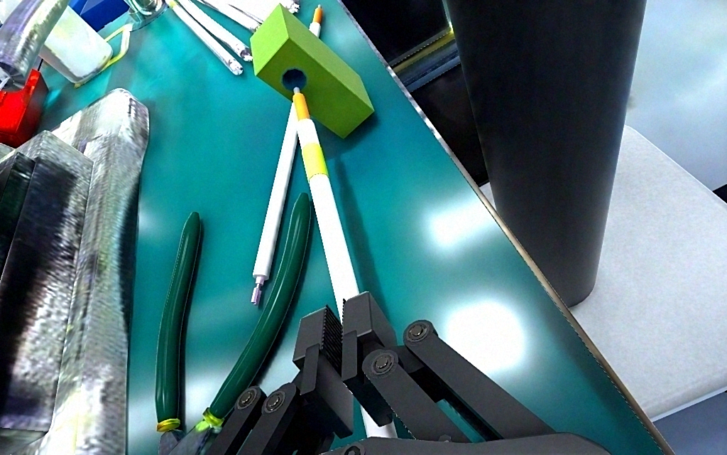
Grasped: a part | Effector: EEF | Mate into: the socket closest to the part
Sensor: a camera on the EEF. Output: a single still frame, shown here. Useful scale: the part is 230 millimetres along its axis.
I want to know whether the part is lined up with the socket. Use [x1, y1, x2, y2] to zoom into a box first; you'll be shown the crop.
[280, 60, 380, 160]
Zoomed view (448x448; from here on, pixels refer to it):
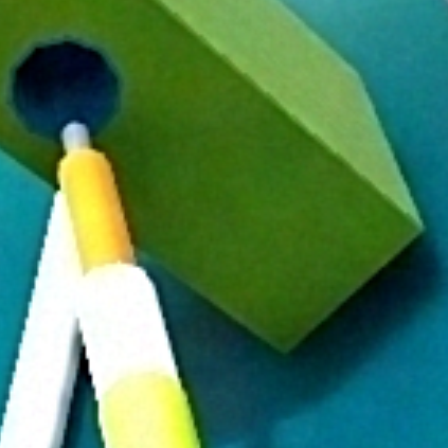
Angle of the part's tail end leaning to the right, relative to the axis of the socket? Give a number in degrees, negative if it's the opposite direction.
0
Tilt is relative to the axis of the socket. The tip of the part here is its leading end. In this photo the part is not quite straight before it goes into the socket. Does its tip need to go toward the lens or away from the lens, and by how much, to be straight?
Away from the lens, 4°
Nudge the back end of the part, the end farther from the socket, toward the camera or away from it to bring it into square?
Toward the camera
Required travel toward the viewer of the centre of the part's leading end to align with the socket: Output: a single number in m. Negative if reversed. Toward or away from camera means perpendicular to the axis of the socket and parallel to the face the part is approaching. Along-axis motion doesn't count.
+0.0038
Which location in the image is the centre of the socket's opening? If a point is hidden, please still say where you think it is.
[65, 90]
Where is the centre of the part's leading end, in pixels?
[74, 131]
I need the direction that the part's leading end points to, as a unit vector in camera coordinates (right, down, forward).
[-0.24, -0.81, 0.54]
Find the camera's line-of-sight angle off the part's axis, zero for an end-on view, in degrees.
36
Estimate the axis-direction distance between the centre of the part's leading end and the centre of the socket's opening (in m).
0.0015
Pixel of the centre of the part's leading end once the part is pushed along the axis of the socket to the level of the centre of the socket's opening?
[72, 123]
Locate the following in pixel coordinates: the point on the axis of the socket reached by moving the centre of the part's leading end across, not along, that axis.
[67, 98]
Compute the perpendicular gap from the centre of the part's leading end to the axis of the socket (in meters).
0.0038
